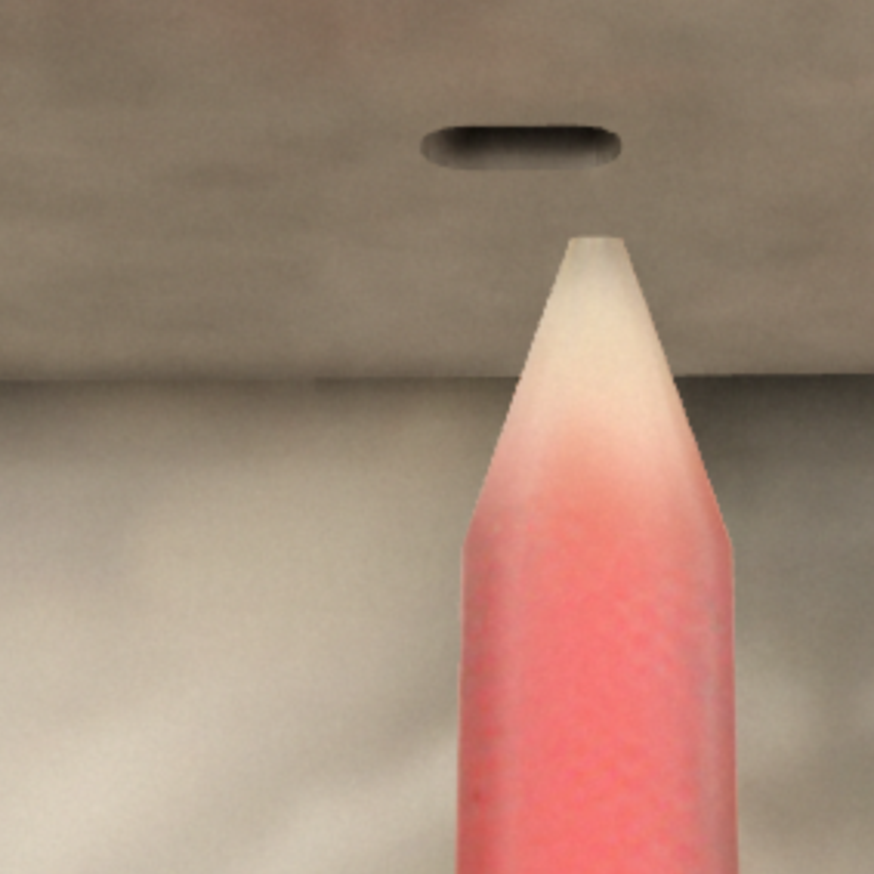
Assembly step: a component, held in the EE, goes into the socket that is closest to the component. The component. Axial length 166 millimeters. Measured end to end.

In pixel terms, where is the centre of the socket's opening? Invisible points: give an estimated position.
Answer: (521, 148)
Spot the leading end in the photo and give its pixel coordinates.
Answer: (596, 240)
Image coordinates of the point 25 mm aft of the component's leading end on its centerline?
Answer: (597, 773)
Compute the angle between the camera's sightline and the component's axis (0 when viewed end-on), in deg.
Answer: 76°
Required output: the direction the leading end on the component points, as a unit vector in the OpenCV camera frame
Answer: [0.00, -0.94, 0.33]
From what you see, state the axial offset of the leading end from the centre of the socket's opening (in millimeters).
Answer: 7.0 mm
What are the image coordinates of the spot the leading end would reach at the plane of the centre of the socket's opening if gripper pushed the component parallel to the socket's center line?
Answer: (594, 111)
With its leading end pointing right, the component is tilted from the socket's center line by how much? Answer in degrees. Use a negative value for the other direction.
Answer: 1
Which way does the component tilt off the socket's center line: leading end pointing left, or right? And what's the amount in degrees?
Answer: right, 1°
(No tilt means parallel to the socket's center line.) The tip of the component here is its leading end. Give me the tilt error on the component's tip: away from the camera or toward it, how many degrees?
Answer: Toward the camera, 7°
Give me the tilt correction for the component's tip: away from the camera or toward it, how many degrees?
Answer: Away from the camera, 7°
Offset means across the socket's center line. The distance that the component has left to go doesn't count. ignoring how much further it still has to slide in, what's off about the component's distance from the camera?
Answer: it's too close
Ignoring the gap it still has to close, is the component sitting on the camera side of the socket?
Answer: Yes
